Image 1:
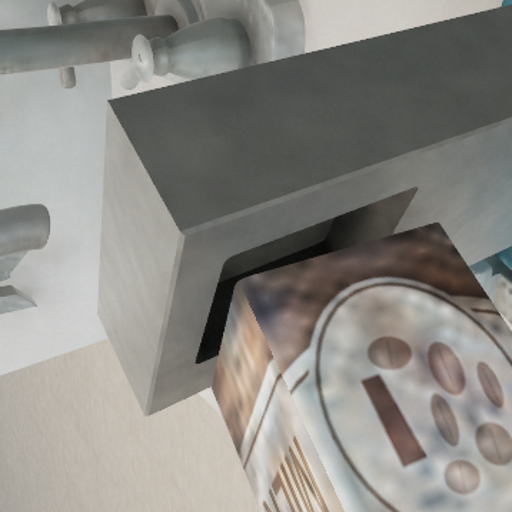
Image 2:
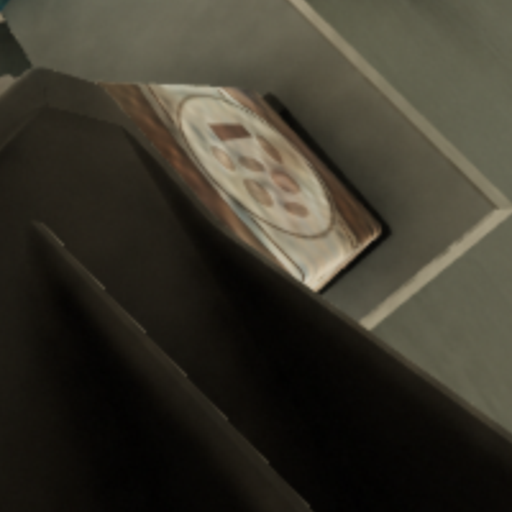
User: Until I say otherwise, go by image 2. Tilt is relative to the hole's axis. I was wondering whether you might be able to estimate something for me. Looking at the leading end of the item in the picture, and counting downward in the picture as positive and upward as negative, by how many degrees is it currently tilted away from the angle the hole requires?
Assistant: -7°

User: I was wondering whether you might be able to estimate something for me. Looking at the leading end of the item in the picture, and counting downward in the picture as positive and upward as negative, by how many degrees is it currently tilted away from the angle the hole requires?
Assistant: -7°

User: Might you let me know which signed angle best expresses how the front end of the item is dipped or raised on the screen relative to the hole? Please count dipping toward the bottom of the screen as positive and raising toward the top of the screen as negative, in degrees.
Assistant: -7°
